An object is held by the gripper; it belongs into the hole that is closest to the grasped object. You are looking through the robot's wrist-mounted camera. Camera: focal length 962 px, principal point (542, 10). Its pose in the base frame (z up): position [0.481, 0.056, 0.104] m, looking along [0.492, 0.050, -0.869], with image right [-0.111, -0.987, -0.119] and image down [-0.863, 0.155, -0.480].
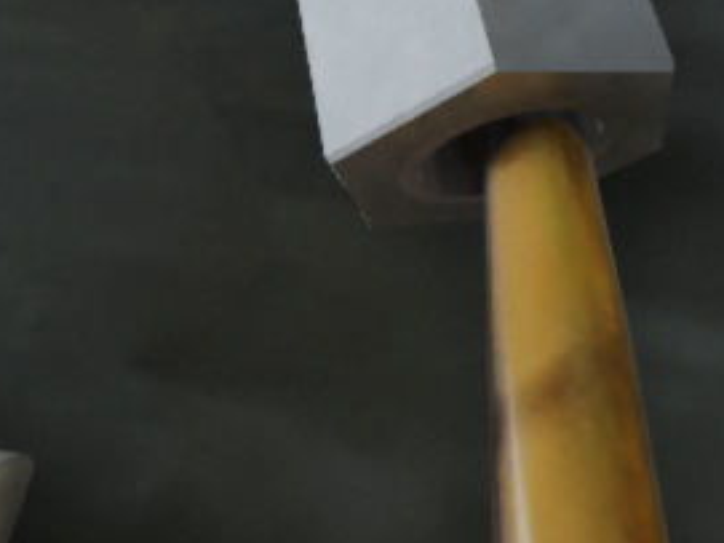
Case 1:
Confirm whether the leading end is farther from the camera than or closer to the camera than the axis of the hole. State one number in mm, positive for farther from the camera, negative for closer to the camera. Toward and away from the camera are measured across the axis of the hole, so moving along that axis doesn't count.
-3.7
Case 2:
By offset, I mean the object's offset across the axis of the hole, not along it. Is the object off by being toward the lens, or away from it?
Toward the lens, 3.7 mm.
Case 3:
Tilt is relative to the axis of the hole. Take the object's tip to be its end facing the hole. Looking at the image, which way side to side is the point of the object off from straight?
Right
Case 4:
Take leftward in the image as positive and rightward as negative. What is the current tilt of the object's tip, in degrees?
-7.9°
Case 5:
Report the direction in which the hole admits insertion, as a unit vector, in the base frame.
[0.99, 0.16, 0.00]
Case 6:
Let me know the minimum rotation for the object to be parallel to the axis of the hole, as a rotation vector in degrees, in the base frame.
[3, -18, 7]
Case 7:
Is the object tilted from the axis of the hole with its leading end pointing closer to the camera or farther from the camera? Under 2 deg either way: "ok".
Farther
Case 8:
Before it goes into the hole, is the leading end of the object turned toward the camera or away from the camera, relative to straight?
away
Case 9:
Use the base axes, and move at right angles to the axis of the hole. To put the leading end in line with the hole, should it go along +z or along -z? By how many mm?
3.6 mm -z
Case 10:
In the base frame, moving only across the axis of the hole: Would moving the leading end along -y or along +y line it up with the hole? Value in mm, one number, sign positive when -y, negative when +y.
-2.0
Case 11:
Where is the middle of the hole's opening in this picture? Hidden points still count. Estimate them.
(512, 155)
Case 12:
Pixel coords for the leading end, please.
(536, 146)
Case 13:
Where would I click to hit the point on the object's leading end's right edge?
(586, 136)
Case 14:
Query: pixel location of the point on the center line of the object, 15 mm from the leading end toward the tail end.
(557, 336)
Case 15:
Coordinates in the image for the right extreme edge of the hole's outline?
(604, 128)
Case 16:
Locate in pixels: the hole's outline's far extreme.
(522, 187)
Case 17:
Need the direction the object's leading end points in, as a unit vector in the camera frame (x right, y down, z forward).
[-0.09, -0.66, 0.74]
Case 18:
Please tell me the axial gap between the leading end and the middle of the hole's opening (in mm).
1.3
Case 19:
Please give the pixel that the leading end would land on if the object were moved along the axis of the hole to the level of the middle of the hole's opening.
(532, 129)
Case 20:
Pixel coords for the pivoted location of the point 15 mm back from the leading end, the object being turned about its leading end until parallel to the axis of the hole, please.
(597, 355)
